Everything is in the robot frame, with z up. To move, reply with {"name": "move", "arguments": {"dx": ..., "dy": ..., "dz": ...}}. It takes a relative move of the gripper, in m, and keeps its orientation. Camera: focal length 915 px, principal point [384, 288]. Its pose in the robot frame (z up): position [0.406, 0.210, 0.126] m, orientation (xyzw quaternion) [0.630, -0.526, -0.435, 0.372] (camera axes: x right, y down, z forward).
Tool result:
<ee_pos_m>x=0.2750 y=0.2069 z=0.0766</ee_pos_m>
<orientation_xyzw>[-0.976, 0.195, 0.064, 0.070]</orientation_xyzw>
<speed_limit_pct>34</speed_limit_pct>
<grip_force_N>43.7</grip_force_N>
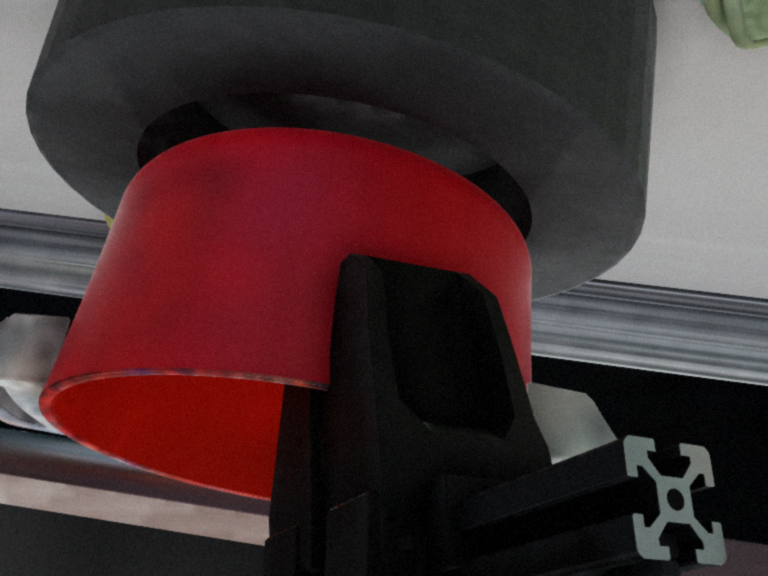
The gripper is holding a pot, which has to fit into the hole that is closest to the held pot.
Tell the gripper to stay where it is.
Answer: {"name": "move", "arguments": {"dx": 0.0000, "dy": 0.0000, "dz": 0.0000}}

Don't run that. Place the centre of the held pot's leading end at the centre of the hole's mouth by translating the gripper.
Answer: {"name": "move", "arguments": {"dx": -0.0104, "dy": 0.0010, "dz": -0.0109}}
